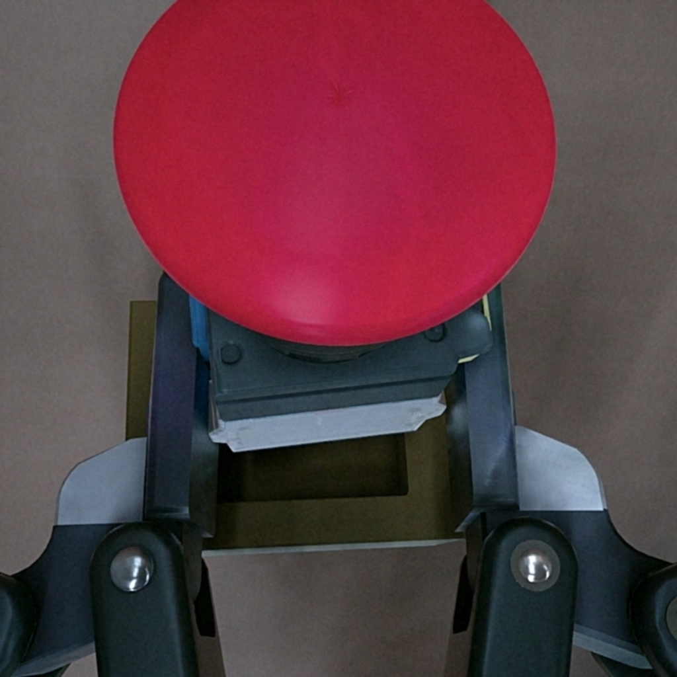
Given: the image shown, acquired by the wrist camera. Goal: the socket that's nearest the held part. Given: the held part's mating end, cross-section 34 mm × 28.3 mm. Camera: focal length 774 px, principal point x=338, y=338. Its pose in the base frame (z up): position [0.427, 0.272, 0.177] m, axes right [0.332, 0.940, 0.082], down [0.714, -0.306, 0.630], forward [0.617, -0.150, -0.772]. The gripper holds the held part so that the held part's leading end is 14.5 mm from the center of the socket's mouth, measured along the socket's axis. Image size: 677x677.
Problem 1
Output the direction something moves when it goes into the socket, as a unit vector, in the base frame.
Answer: [0.77, -0.32, -0.55]
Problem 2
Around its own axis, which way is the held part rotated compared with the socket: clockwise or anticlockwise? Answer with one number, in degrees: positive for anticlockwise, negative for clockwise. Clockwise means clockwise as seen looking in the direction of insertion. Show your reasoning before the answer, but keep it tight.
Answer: Across its leading end, its midline runs from x=226, y=376 to x=402, y=357
Matched to the socket, that would run from x=225, y=369 to x=403, y=363
So it's rolled about 5° anticlockwise
So: +5
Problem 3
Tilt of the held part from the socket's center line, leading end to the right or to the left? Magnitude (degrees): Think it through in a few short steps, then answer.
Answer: Leading end at x=315, y=366
50 mm back along its center line: x=326, y=249
If it were straight, that would be at x=341, y=255
The difference has a component of 15.2 px to the left
At about 8.37 px/mm, that's 15.2 / 8.37 = 1.8 mm
Its rear end leans asin(1.8 / 50) = 2° that way, so its leading end points to the right
So: Right, 2 degrees
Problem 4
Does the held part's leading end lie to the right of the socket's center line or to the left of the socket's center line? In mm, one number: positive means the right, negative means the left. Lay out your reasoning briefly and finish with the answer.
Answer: Leading end at x=315, y=366, socket at x=306, y=414
Gap along the axis ≈ 14.5 mm
Pushed straight in, it lands at x=310, y=386
Its miss has a component of 4.2 px to the right
Scale that way ≈ 5.07 px/mm
Offset = 4.2 / 5.07 = 0.8 mm
So: +0.8
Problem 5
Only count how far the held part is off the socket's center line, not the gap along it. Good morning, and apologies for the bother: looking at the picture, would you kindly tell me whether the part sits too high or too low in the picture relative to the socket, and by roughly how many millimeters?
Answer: Too high, by 5.8 mm
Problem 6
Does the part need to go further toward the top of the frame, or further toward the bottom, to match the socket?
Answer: Further toward the bottom
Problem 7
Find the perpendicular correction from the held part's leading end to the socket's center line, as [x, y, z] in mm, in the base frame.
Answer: [2.5, -2.2, 4.8]
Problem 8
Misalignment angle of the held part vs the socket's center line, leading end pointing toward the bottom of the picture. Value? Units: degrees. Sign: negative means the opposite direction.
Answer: +1
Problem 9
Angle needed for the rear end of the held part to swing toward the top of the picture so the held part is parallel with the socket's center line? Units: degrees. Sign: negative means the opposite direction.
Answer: -1
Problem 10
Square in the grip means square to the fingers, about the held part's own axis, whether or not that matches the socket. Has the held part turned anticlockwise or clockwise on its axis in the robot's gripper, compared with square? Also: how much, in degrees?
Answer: Anticlockwise, 7 degrees
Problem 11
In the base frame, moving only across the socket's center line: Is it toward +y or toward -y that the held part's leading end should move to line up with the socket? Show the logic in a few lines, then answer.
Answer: Move to the right ≈ -0.8 mm, along [0.40, 0.91, 0.03]
Move toward the bottom of the picture ≈ 5.8 mm, along [0.50, -0.25, 0.83]
y: -0.8 × 0.91 + 5.8 × -0.25 = -2.2 mm
So: -y
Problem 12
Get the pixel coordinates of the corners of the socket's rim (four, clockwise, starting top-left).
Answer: x=207, y=337, x=397, y=333, x=409, y=495, x=207, y=503
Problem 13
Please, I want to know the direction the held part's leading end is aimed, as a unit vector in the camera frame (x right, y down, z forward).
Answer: [-0.05, 0.31, 0.95]
